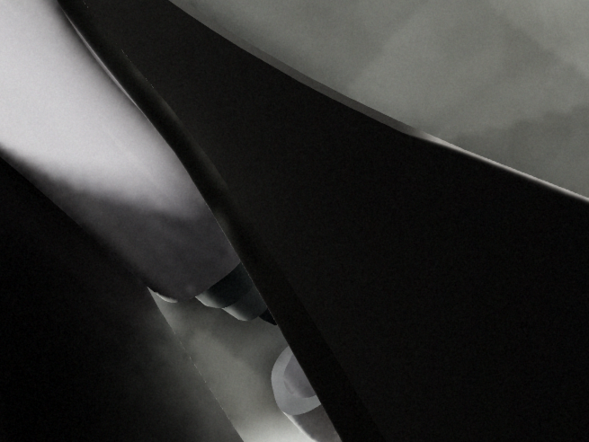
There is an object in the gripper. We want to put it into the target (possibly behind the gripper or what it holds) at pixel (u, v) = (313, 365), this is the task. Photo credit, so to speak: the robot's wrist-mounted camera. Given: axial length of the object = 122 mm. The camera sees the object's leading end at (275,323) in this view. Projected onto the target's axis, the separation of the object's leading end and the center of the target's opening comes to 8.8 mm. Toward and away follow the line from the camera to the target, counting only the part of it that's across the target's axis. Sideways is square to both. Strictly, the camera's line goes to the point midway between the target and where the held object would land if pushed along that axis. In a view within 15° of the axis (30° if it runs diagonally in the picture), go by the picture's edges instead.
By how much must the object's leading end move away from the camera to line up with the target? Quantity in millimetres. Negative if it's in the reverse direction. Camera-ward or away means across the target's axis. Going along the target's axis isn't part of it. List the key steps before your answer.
Leading end at (275,323), target at (313,365)
Gap along the axis ≈ 8.8 mm
Pushed straight in, it lands at (304,358)
Its miss has a component of 11.2 px farther from the camera
Scale that way ≈ 4.03 px/mm
Offset = 11.2 / 4.03 = 2.8 mm
So: -2.8
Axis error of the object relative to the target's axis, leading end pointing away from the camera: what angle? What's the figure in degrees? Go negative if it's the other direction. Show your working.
If it were straight, the object would be seen about 56° from end-on
It's seen about 42° from end-on
Its rear end leans 56 - 42 = 14° closer to the camera, so its leading end points farther from the camera
So: 14
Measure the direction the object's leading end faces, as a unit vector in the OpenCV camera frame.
[0.48, 0.66, 0.57]
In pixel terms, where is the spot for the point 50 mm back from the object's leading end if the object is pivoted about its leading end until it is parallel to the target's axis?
(63,68)
